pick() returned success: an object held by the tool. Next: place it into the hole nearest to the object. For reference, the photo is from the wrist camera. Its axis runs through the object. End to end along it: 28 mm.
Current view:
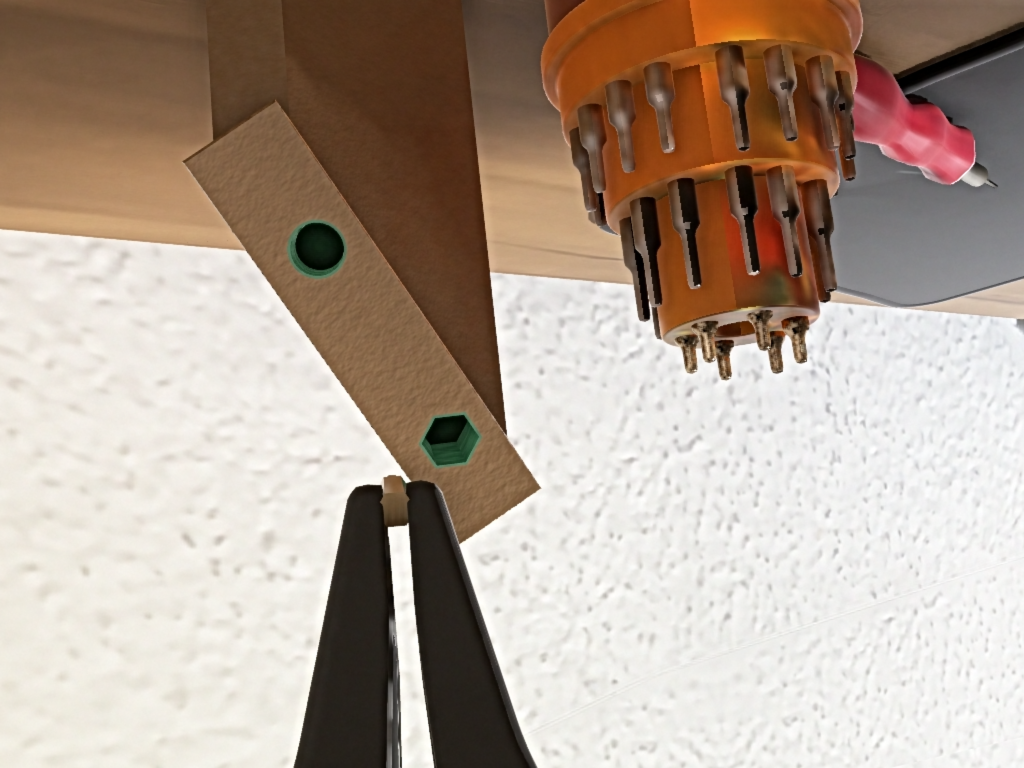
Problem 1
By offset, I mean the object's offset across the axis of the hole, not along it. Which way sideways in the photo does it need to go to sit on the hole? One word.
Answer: right
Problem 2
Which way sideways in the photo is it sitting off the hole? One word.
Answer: left
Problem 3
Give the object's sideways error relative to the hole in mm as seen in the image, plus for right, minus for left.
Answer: -8.5 mm
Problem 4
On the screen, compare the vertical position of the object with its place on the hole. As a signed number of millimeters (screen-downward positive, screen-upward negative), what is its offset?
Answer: +2.7 mm
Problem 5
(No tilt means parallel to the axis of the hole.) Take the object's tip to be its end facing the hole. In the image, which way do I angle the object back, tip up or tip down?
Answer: Tip up
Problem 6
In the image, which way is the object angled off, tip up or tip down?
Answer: Tip down
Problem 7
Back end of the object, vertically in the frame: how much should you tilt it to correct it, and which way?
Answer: 7°, down
